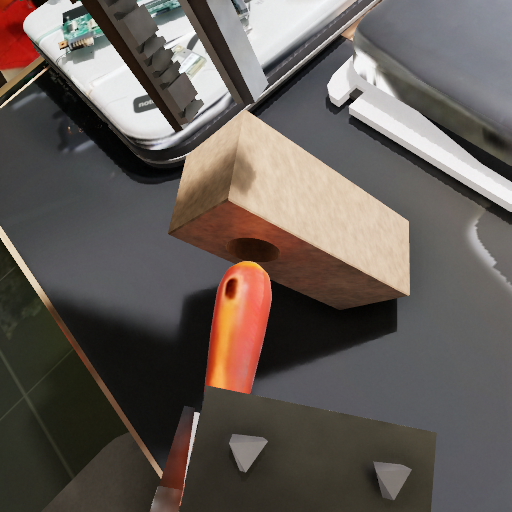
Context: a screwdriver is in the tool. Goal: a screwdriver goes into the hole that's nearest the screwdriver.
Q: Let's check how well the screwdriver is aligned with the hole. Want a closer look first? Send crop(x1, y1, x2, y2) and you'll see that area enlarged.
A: crop(100, 130, 380, 410)
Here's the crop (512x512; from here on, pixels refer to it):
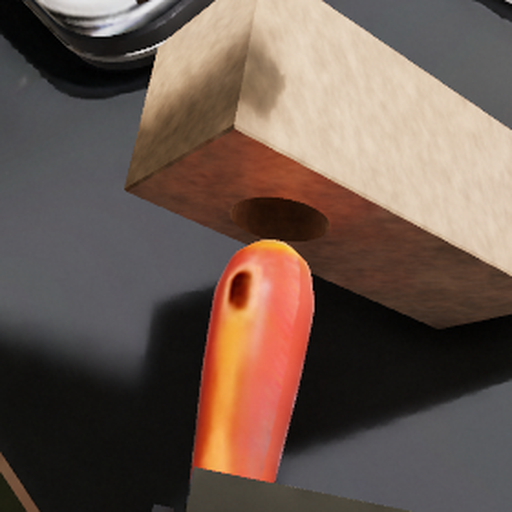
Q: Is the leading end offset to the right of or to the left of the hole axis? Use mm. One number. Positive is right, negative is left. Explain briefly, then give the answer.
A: Leading end at [273, 247], hole at [279, 220]
Gap along the axis ≈ 8.3 mm
Pushed straight in, it lands at [279, 212]
Its miss has a component of 1.7 px left
Scale that way ≈ 4.56 px/mm
Offset = 1.7 / 4.56 = 0.4 mm
Answer: -0.4
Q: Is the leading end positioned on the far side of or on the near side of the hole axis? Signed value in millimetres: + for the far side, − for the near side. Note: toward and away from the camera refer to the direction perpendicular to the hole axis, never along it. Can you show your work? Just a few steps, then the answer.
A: Leading end at [273, 247], hole at [279, 220]
Gap along the axis ≈ 8.3 mm
Pushed straight in, it lands at [279, 212]
Its miss has a component of 8.3 px to the near side
Scale that way ≈ 1.96 px/mm
Offset = 8.3 / 1.96 = 4.2 mm
Answer: -4.2
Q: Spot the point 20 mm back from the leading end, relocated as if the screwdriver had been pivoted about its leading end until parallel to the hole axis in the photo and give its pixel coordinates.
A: [260, 336]
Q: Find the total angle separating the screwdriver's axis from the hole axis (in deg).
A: 2
